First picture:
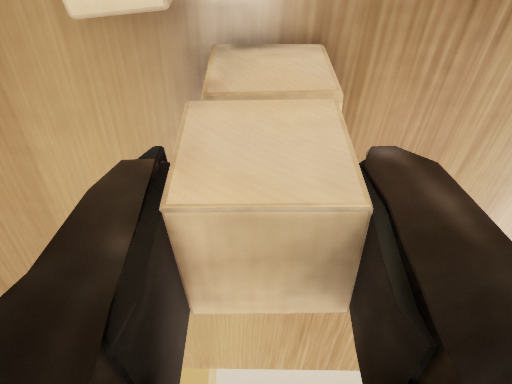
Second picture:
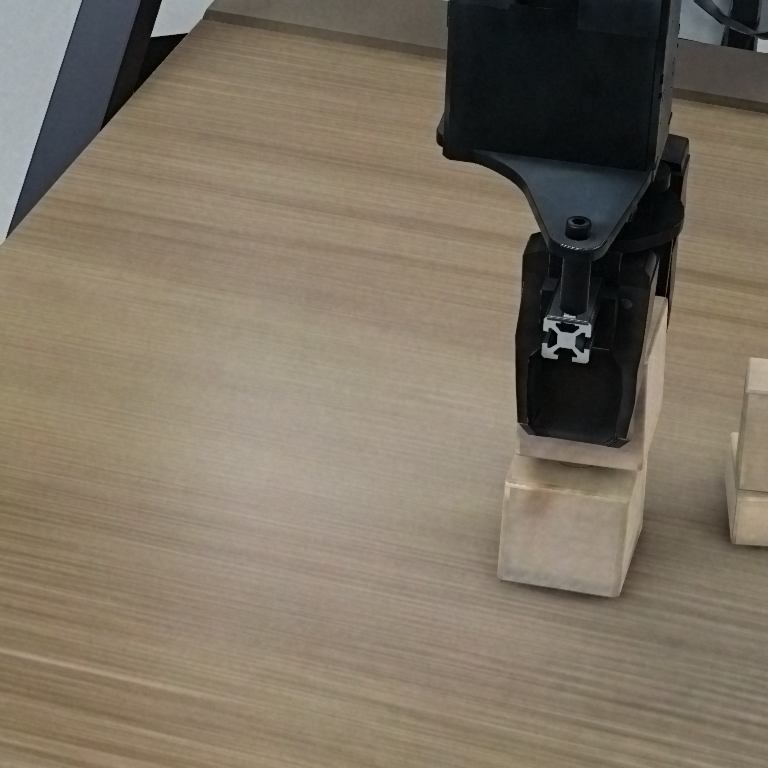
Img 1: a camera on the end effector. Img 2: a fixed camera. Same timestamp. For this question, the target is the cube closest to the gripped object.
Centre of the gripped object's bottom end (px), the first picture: (264, 158)
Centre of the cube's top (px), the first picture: (272, 150)
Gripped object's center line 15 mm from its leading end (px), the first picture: (265, 205)
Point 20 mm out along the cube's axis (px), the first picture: (277, 209)
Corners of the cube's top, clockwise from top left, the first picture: (198, 96), (347, 91), (332, 194), (213, 198)
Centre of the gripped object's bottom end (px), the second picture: (589, 429)
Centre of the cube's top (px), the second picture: (578, 453)
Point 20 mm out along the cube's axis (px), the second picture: (584, 381)
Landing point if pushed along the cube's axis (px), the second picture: (587, 449)
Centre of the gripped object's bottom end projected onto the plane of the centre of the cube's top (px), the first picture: (264, 144)
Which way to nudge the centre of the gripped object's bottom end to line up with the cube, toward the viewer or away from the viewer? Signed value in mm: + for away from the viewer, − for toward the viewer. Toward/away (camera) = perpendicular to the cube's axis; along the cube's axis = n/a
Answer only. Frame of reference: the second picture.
-1.8
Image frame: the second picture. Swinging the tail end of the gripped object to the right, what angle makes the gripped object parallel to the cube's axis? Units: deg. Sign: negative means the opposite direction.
1
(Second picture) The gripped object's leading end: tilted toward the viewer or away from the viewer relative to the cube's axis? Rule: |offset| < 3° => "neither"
neither
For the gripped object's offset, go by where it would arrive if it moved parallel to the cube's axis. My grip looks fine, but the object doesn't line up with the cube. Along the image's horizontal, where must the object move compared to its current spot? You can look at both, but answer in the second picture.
To the left of it.
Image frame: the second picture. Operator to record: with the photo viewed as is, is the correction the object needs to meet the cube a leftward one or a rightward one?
Leftward
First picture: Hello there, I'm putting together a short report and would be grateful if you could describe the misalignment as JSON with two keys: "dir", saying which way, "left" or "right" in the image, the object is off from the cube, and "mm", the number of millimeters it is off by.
{"dir": "left", "mm": 2.0}
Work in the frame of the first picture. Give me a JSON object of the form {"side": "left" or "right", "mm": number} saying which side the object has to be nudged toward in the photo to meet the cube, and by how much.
{"side": "right", "mm": 2.0}
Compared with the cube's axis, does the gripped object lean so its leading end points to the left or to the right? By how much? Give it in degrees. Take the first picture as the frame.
1° right
